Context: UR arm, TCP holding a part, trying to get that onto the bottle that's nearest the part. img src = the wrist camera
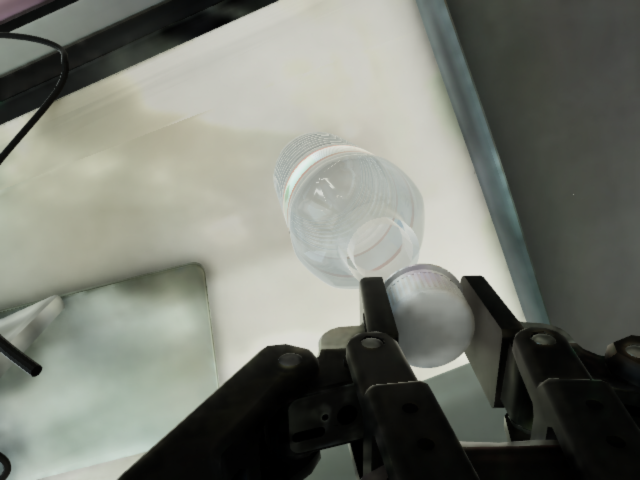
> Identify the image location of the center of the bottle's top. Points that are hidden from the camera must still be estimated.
(383,253)
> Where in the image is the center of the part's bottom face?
(419,304)
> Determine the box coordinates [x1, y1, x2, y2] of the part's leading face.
[375, 262, 464, 343]
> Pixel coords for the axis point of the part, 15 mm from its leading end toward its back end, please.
(429,328)
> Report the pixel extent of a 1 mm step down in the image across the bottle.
2.7
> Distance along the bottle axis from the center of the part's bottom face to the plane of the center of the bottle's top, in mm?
33.5 mm
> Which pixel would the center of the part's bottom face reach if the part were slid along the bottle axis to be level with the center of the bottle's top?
(391,269)
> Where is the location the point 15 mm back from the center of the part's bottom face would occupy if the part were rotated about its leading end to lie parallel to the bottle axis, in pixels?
(436,324)
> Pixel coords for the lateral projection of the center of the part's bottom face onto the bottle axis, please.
(410,285)
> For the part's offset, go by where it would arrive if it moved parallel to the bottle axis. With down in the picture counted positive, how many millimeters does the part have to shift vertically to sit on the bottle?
-6.4 mm
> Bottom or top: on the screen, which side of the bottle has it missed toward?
bottom
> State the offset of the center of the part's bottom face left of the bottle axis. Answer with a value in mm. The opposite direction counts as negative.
-3.1
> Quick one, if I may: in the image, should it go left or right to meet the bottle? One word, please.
left
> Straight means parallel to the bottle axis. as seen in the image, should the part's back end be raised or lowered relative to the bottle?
it should be raised.
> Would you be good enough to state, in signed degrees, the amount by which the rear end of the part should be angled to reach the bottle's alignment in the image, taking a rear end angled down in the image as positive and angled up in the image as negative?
-4°
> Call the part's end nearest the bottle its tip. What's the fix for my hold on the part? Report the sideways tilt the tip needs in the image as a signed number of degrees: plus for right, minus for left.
-7°
